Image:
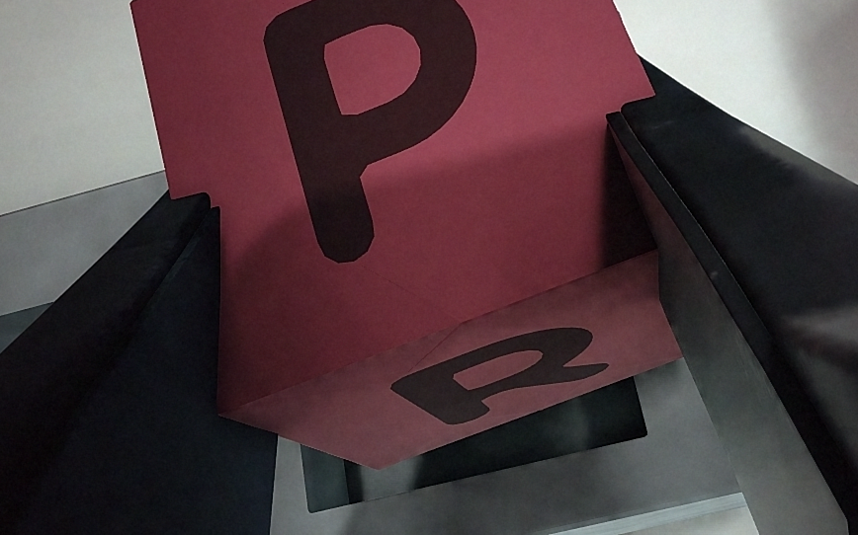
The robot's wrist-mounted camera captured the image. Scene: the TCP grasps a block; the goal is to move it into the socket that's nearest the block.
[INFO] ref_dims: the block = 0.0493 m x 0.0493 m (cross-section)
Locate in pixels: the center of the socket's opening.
[444, 309]

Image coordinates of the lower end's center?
[487, 251]

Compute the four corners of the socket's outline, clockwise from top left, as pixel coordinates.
[270, 201], [568, 121], [648, 436], [308, 514]

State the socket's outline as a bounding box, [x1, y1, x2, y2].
[270, 121, 648, 514]

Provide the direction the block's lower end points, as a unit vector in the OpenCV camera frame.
[0.20, 0.34, 0.92]

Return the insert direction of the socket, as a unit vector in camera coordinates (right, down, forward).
[0.20, 0.34, 0.92]

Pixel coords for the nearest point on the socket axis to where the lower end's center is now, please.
[429, 293]

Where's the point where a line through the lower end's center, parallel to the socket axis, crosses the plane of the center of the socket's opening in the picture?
[499, 269]

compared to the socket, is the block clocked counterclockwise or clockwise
counterclockwise

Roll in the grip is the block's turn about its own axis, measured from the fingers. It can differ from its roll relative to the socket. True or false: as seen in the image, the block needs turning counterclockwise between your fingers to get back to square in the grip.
False

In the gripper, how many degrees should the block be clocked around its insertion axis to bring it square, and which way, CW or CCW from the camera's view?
8° CW

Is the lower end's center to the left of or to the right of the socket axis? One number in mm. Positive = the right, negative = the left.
9

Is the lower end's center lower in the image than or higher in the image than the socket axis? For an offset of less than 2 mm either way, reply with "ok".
Higher
